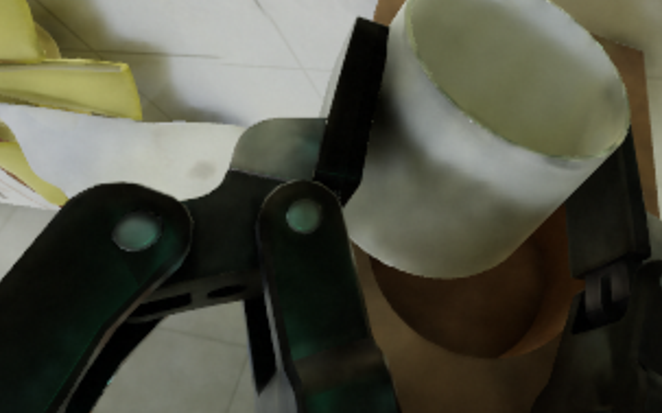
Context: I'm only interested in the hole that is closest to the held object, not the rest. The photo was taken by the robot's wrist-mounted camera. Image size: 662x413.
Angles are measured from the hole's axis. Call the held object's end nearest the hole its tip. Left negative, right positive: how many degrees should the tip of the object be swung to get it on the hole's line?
6.7°
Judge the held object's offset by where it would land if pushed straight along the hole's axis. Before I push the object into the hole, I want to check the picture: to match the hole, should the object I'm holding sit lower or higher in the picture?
lower
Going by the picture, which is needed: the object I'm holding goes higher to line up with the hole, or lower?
lower
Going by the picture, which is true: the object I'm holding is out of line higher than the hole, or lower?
higher
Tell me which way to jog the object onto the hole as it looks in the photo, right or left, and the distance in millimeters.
Right, 20.0 millimeters
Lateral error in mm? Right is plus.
-20.0 mm
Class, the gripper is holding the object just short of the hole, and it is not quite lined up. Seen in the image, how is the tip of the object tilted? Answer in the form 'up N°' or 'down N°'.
down 7.2°
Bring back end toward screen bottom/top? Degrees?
Toward screen bottom, 7.2°
